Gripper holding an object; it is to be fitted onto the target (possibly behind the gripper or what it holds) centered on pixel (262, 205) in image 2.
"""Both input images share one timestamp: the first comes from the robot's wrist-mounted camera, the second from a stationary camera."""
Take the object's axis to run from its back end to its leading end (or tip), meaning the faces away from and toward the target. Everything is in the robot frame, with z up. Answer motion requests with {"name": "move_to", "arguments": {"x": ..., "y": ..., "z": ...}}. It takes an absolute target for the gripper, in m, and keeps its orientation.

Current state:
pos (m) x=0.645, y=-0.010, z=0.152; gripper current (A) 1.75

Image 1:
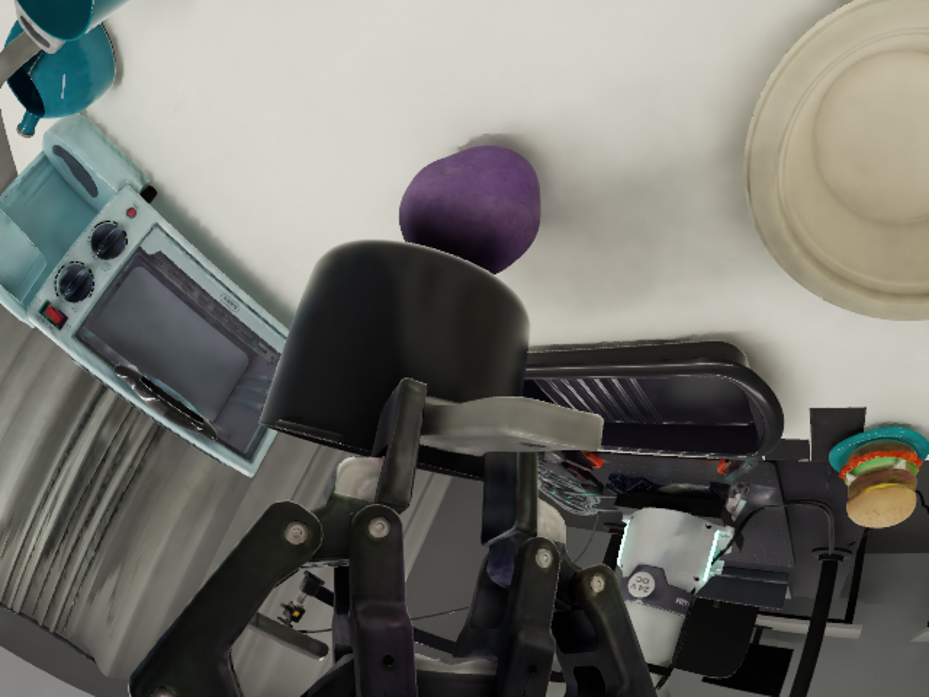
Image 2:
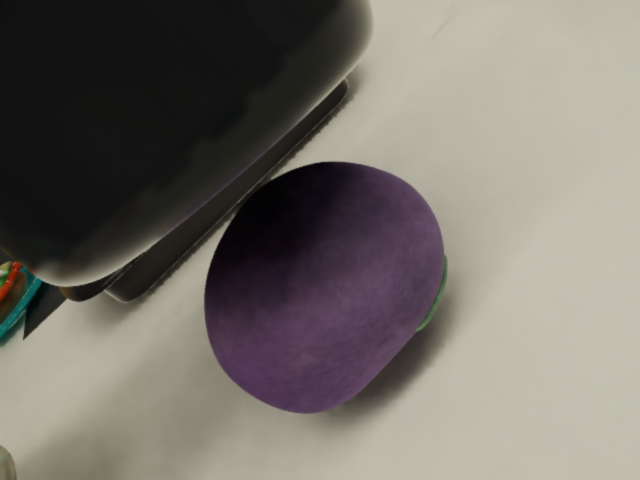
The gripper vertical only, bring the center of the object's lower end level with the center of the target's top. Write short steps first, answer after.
Now at x=0.645, y=-0.010, z=0.152
Move by x=0.000, y=0.000, z=-0.014
x: 0.645 + 0.000 = 0.645
y: -0.010 + 0.000 = -0.010
z: 0.152 - 0.014 = 0.138
Answer: {"name": "move_to", "arguments": {"x": 0.645, "y": -0.010, "z": 0.138}}
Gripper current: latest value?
1.75 A
